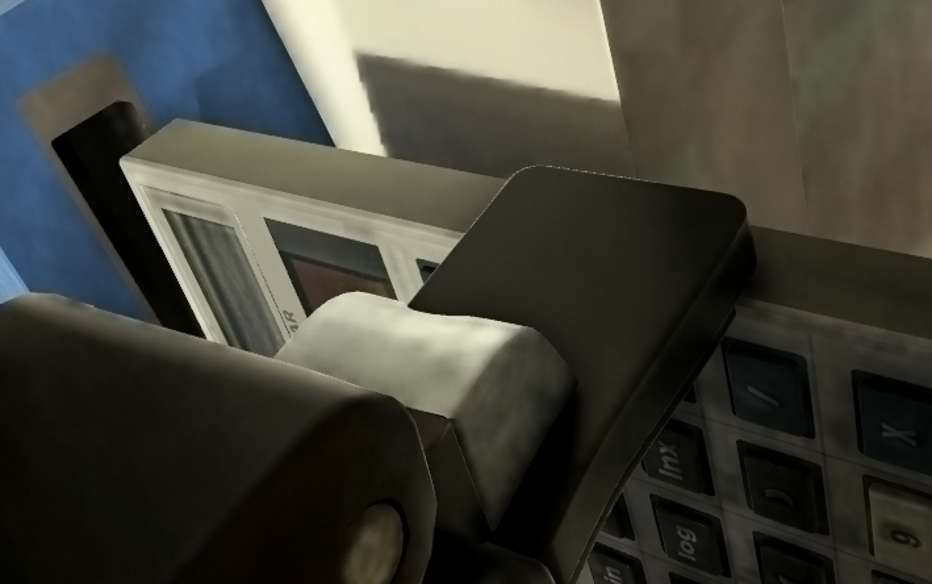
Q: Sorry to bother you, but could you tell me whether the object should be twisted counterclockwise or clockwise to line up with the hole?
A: Clockwise

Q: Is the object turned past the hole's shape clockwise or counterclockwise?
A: counterclockwise

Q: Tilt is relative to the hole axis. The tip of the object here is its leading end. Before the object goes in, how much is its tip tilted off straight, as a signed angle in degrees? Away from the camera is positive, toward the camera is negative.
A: -15°
